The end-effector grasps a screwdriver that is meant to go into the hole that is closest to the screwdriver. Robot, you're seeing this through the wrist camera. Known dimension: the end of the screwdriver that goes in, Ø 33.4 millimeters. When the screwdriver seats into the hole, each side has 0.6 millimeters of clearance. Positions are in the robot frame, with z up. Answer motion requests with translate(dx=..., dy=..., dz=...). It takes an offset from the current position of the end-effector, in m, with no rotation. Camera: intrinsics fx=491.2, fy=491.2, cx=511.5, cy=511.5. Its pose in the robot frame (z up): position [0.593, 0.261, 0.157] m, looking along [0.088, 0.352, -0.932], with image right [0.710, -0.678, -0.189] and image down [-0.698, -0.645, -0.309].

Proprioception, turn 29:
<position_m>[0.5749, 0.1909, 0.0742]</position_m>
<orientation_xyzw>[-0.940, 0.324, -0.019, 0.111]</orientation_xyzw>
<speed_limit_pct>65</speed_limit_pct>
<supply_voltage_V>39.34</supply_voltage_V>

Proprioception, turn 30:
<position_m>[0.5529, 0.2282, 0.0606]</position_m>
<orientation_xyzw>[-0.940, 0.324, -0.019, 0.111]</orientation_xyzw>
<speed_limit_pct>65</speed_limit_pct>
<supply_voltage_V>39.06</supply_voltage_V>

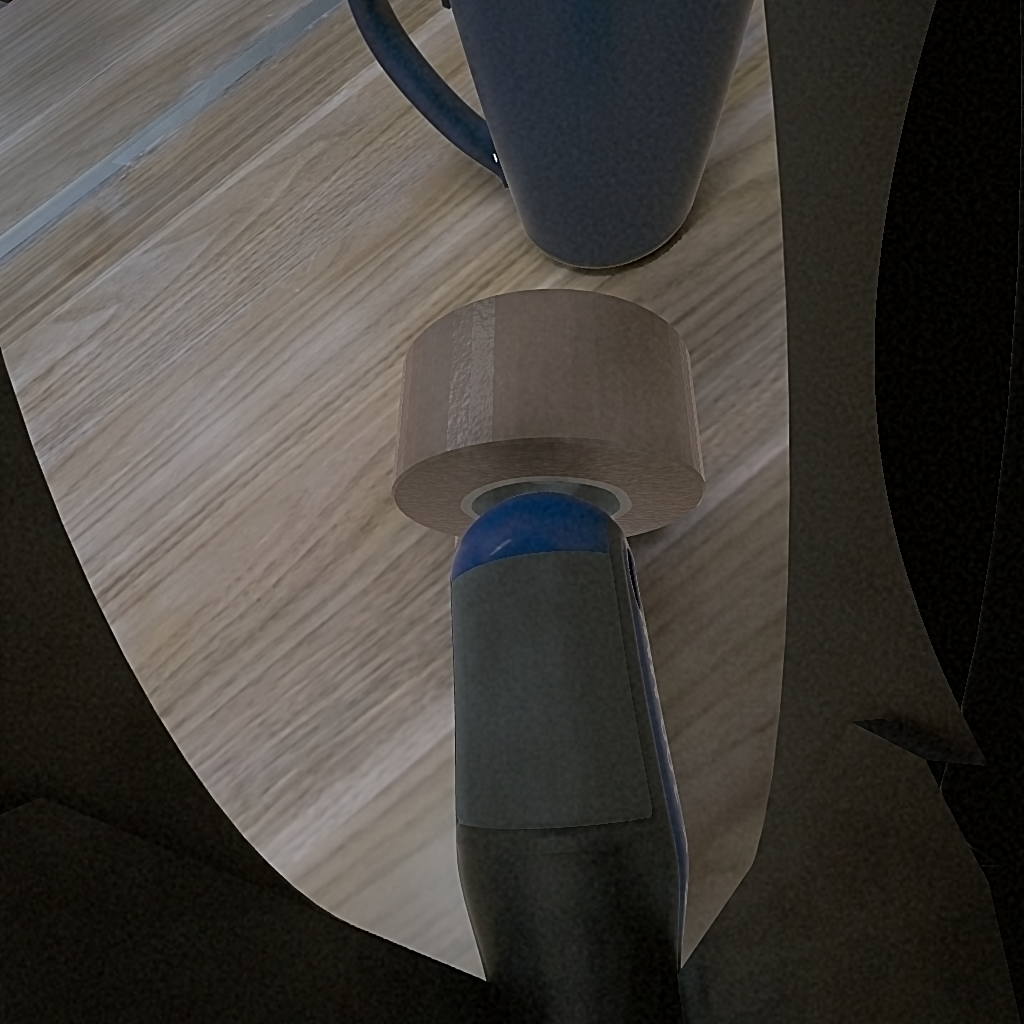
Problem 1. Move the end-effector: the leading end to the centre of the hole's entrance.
translate(dx=0.0036, dy=0.0039, dz=-0.0180)
